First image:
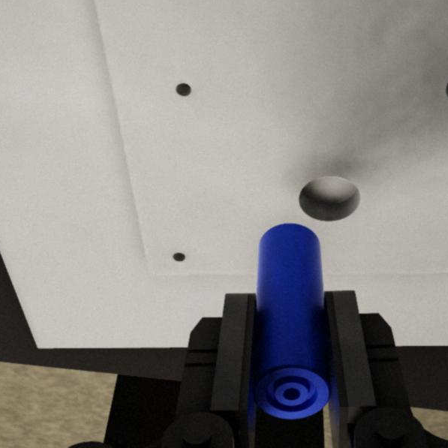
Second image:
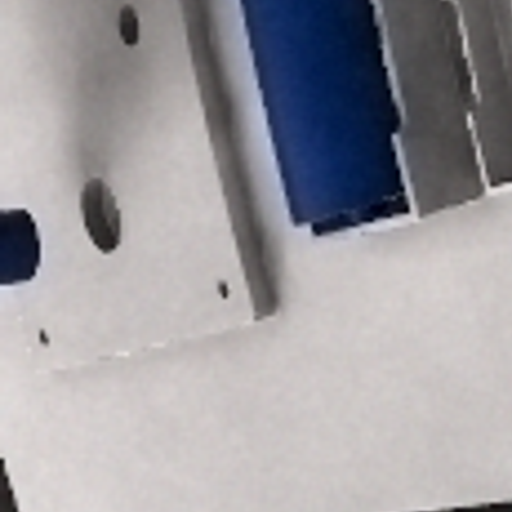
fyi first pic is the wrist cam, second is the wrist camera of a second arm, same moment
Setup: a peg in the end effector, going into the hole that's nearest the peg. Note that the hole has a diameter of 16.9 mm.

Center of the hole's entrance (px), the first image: (329, 199)
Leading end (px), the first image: (289, 247)
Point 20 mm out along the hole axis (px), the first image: (333, 252)
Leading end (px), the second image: (25, 245)
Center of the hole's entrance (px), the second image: (100, 215)
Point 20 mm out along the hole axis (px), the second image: (38, 238)
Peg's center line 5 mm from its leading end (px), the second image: (8, 247)
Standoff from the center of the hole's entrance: 17.7 mm
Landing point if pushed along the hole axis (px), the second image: (78, 224)
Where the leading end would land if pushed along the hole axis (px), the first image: (289, 200)
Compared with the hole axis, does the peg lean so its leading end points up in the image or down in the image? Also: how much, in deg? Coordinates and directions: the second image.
9° down
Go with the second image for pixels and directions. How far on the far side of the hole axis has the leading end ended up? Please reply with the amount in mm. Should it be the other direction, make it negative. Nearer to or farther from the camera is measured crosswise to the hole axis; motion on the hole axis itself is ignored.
11.4
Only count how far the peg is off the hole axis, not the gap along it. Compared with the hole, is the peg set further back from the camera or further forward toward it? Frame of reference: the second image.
Further back
